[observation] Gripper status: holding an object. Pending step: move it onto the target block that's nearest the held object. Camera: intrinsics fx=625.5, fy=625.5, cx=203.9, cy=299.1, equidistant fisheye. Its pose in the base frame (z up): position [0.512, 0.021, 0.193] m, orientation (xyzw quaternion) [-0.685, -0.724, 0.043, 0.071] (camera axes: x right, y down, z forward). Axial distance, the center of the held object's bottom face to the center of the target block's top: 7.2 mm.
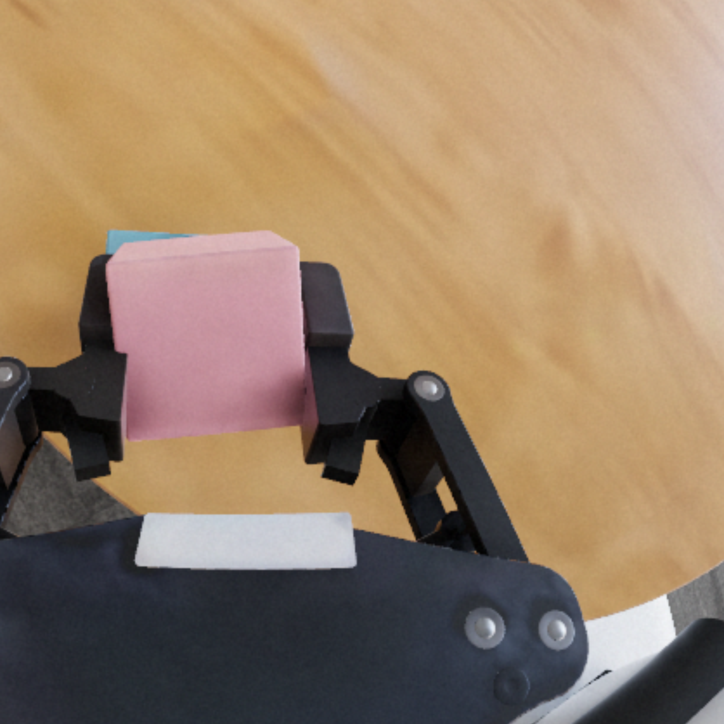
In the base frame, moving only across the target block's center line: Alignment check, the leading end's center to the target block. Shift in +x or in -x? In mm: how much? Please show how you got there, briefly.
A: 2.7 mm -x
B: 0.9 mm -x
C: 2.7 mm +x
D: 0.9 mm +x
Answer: Move right ≈ -6.7 mm, along [-0.05, 1.00, 0.00]
Move down in the image ≈ -3.0 mm, along [1.00, 0.05, 0.00]
x: -6.7 × -0.05 + -3.0 × 1.0 = -2.7 mm
So: A
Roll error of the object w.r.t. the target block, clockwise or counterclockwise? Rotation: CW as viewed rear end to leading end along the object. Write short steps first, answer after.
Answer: Across its leading end, its midline runs from [129, 315] to [275, 302]
Matched to the target block, that would run from [129, 304] to [275, 313]
So it's rolled about 9° counterclockwise
So: counterclockwise
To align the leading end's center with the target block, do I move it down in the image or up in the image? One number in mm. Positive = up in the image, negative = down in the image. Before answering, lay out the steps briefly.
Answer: Leading end at [202, 309], target block at [170, 299]
Gap along the axis ≈ 7.2 mm
Pushed straight on, it lands at [201, 313]
Its miss has a component of 13.9 px down in the image
Scale that way ≈ 4.59 px/mm
Offset = 13.9 / 4.59 = 3.0 mm
So: 3.0
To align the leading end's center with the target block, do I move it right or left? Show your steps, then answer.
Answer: Leading end at [202, 309], target block at [170, 299]
Gap along the axis ≈ 7.2 mm
Pushed straight on, it lands at [201, 313]
Its miss has a component of 31.3 px right
Scale that way ≈ 4.64 px/mm
Offset = 31.3 / 4.64 = 6.7 mm
So: left
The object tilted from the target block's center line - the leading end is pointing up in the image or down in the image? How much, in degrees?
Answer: 20 degrees up
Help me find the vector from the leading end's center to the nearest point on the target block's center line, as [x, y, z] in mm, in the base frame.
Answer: [-2.7, -6.9, 0.0]
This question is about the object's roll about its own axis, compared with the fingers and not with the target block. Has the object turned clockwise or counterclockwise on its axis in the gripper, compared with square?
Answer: counterclockwise
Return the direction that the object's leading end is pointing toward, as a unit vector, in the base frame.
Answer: [-0.35, -0.02, -0.94]
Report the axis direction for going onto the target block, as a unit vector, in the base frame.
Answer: [0.00, 0.00, -1.00]
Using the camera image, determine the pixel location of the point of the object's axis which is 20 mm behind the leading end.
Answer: [207, 332]
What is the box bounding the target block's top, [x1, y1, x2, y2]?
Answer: [95, 228, 242, 374]
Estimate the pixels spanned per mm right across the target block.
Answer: 4.6
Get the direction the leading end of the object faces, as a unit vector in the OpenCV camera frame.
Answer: [-0.04, -0.19, 0.98]
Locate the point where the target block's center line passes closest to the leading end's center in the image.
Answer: [169, 294]
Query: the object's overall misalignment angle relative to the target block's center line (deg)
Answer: 20
